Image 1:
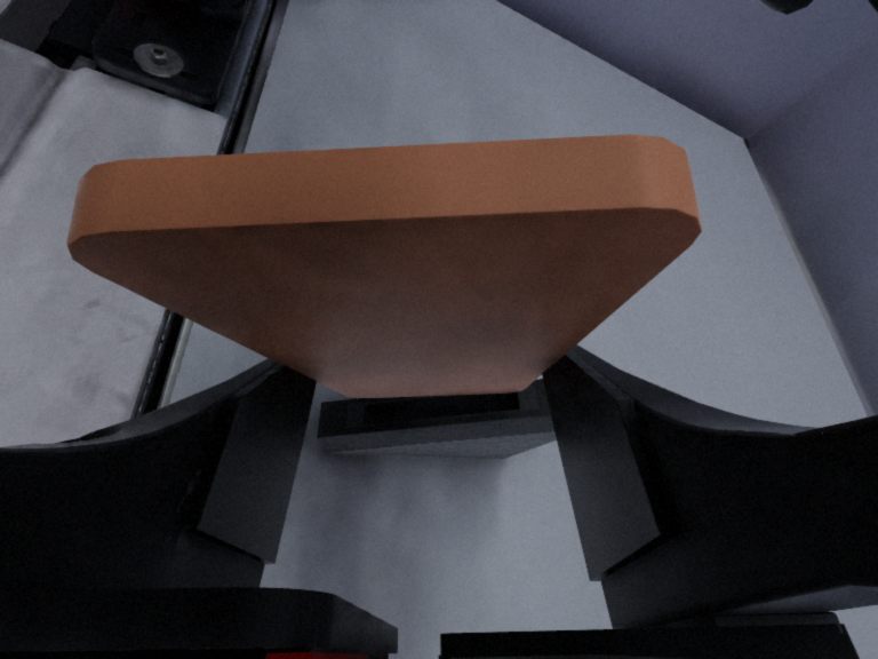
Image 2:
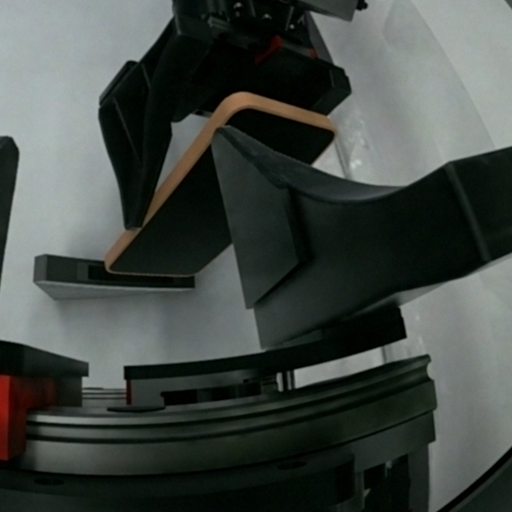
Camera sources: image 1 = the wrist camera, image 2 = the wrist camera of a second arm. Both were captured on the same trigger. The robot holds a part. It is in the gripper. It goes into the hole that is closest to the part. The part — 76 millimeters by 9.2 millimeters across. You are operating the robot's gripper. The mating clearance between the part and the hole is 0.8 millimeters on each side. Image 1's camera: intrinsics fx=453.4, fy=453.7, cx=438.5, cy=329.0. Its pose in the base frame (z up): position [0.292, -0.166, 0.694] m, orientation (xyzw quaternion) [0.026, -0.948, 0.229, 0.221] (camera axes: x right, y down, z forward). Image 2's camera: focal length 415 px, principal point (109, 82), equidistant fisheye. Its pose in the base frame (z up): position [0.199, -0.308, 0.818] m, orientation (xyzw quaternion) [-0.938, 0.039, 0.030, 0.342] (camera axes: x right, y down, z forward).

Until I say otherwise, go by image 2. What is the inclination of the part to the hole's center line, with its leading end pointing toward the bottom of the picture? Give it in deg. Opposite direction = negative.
20.8
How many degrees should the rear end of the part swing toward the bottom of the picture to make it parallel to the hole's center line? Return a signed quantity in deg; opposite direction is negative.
20.8
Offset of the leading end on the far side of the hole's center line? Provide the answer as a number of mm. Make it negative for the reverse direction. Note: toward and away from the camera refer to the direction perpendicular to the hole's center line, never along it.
-1.9
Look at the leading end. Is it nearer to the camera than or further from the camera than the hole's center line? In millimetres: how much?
1.9 mm nearer
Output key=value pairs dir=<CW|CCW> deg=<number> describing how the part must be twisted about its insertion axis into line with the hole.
dir=CCW deg=2.0
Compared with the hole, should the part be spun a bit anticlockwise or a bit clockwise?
anticlockwise
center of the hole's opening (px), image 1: (439, 406)
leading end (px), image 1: (435, 385)
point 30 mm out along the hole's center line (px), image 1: (428, 378)
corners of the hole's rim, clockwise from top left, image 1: (364, 404), (517, 388), (520, 409), (363, 424)
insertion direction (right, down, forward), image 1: [0.17, 0.56, 0.81]
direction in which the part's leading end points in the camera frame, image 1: [0.03, 0.26, 0.97]
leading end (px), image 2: (150, 270)
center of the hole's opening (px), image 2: (133, 275)
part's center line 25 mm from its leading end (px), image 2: (166, 253)
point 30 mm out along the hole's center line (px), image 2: (156, 271)
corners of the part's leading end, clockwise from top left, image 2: (106, 261), (187, 266), (189, 276), (108, 272)
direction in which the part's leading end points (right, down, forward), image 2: [-0.38, 0.75, 0.54]
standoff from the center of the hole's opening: 24.9 mm
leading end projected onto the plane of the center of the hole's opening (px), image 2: (131, 273)
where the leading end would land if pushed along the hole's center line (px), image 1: (443, 409)
